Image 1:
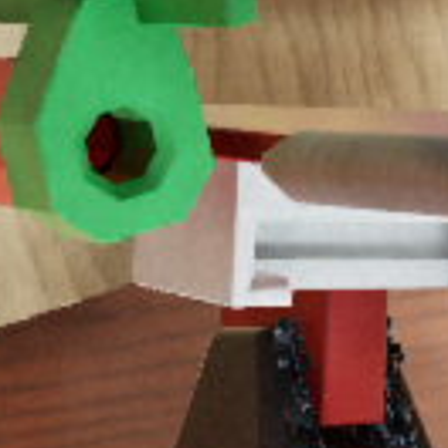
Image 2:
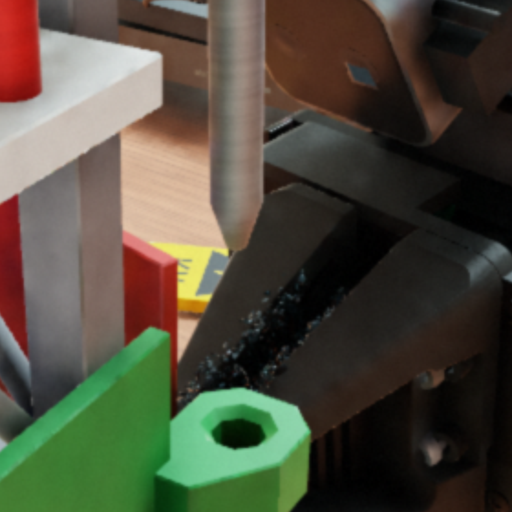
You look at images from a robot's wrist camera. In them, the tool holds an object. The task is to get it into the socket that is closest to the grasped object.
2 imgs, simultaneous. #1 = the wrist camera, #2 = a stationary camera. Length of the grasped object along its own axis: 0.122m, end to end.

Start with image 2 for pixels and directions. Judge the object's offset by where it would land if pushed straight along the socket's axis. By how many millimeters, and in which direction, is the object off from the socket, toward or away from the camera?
1.2 mm away from the camera

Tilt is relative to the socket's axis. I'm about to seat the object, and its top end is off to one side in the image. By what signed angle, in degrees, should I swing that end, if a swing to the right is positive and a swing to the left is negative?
2°

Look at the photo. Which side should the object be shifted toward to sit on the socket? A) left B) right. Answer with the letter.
B

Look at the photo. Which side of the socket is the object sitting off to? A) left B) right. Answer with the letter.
A

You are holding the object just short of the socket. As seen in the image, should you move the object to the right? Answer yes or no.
Yes
